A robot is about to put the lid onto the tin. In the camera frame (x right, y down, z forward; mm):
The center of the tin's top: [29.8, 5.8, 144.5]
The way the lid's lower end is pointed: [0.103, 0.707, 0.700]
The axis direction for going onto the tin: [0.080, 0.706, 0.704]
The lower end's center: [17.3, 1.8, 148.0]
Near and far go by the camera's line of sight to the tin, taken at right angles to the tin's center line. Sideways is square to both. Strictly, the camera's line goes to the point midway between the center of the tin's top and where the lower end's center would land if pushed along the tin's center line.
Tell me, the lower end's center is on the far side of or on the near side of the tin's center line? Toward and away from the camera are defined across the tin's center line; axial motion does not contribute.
Far side
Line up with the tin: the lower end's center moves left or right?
Right
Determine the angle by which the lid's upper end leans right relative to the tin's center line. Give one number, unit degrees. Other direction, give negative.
-1
